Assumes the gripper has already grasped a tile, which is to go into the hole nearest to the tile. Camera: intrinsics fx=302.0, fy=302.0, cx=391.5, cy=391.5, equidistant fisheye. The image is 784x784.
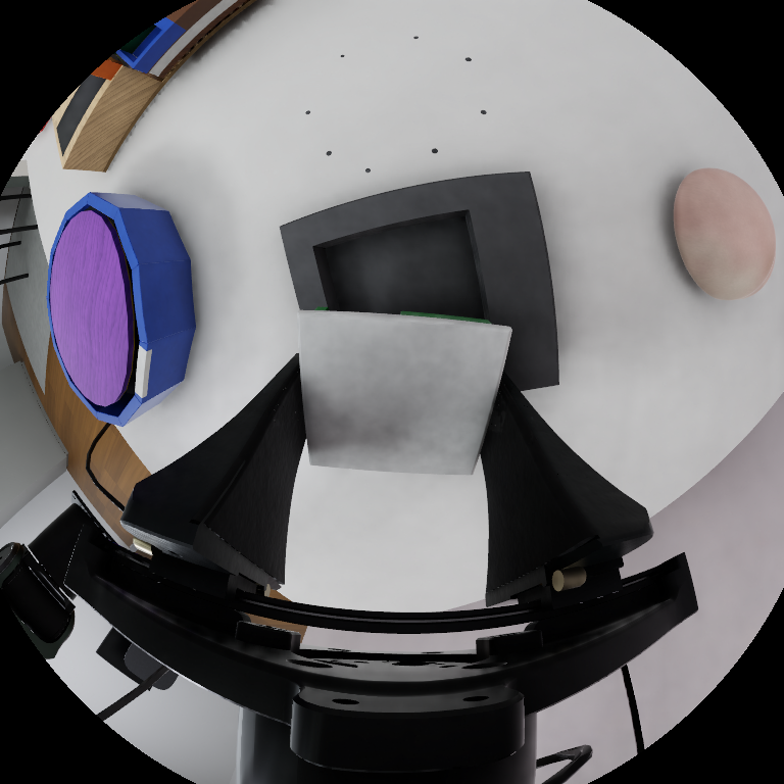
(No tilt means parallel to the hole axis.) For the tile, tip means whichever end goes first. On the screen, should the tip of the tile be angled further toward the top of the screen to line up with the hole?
No
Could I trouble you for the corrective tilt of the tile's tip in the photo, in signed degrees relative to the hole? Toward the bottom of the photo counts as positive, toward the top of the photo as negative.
+7°
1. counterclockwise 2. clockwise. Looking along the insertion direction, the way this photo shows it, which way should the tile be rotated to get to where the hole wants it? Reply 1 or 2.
1
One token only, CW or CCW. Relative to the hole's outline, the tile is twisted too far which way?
CW
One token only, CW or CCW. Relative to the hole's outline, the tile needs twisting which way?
CCW
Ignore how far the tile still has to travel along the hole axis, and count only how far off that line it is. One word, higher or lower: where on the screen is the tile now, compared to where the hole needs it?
lower
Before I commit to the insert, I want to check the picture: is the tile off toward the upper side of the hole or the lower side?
It's off toward the lower side in the picture.
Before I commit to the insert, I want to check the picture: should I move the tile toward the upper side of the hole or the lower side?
Move it toward the upper side in the picture.
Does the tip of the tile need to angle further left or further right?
Further right
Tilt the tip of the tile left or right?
Right
